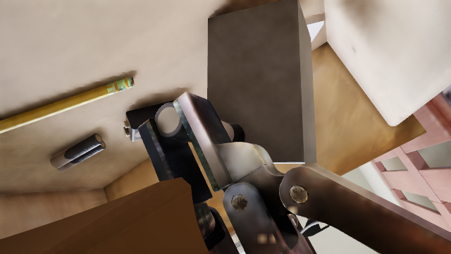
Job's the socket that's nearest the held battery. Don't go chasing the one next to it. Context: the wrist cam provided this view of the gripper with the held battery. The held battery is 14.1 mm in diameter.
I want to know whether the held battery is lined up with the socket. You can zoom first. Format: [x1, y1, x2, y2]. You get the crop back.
[140, 70, 260, 190]
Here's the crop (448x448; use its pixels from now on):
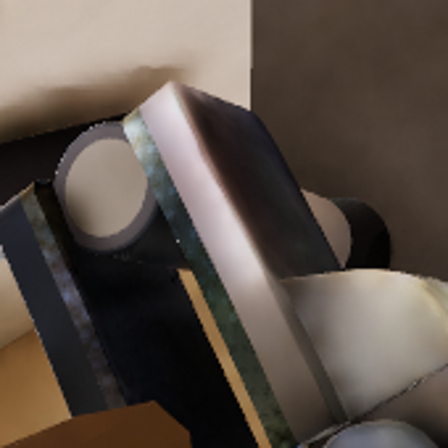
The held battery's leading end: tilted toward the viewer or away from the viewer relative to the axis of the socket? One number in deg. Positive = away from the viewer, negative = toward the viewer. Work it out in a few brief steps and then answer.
Leading end at (311, 244)
50 mm back along its center line: (107, 187)
If it were straight, that would be at (109, 196)
The difference has a component of 3.4 px away from the viewer
At about 7.84 px/mm, that's 3.4 / 7.84 = 0.4 mm
Its tail end leans asin(0.4 / 50) = 0° that way
Answer: 0
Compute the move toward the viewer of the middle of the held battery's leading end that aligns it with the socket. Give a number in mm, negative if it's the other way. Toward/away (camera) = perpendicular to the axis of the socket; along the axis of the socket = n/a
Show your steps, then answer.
Leading end at (311, 244), socket at (339, 252)
Gap along the axis ≈ 2.5 mm
Pushed straight in, it lands at (318, 245)
Its miss has a component of 21.9 px away from the viewer
Scale that way ≈ 6.11 px/mm
Offset = 21.9 / 6.11 = 3.6 mm
Answer: +3.6
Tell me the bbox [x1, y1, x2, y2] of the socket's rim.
[289, 197, 391, 307]
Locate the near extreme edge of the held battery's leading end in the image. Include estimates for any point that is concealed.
(353, 254)
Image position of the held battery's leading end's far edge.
(271, 234)
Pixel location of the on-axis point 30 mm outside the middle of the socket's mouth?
(242, 229)
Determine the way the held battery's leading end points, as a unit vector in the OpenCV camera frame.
[0.42, 0.14, 0.90]
